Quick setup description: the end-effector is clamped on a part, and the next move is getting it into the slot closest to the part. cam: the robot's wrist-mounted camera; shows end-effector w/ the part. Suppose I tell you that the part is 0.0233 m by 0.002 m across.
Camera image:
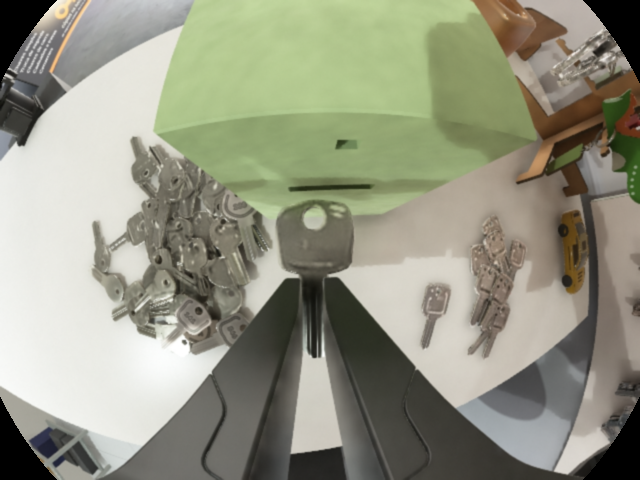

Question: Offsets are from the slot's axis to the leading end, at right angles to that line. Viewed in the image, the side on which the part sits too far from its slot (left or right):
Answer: Left
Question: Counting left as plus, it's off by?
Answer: 5.9 mm
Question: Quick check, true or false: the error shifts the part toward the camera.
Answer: True
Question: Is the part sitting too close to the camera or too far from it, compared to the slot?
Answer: Too close
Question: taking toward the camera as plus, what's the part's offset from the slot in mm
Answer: +6.6 mm
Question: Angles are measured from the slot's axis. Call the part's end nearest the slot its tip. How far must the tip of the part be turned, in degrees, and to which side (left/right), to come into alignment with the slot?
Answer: 2 degrees, left
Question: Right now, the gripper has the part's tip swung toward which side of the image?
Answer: Right
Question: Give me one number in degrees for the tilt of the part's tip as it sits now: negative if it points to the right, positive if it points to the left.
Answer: -2°
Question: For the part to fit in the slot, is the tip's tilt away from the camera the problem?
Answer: Yes
